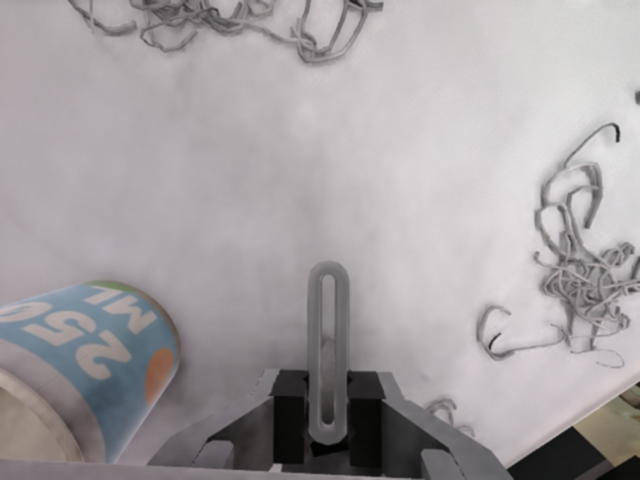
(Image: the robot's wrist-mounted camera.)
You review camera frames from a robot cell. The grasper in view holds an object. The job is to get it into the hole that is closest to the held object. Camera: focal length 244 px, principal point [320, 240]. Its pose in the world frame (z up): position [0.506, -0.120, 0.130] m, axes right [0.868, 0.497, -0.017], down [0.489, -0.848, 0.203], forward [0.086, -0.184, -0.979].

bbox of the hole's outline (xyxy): [308, 432, 355, 458]
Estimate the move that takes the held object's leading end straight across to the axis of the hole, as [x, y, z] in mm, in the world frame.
[0.3, 0.3, -1.5]
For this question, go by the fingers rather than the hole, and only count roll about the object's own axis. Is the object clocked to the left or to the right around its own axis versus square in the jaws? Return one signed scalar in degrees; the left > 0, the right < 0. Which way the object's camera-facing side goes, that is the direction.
-1
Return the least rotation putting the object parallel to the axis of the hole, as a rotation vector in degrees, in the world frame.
[10, 10, 16]
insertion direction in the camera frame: [0.28, 0.94, 0.19]
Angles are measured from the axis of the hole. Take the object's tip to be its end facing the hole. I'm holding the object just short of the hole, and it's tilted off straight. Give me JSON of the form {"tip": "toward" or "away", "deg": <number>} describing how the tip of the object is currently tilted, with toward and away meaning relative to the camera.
{"tip": "toward", "deg": 9}
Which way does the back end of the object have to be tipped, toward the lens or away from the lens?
Toward the lens
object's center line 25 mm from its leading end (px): [328, 365]
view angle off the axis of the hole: 40 deg
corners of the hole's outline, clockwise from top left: [309, 441], [353, 432], [355, 448], [308, 458]
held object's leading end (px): [327, 442]
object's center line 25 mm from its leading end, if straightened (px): [305, 379]
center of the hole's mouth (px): [331, 445]
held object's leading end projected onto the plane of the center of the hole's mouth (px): [330, 450]
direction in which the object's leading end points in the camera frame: [-0.01, 1.00, -0.05]
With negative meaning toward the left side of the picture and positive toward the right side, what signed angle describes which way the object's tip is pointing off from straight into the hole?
-19°
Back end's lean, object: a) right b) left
a
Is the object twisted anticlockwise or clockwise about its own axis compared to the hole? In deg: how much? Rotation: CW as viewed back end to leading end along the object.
anticlockwise, 1 deg
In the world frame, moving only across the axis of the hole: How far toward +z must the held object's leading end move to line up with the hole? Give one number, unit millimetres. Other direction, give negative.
-1.5
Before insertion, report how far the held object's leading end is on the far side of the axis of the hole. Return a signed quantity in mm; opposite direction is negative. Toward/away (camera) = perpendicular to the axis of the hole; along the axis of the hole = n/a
-1.3
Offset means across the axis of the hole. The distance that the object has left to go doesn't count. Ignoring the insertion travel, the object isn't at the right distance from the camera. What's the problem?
It's too close to the camera.
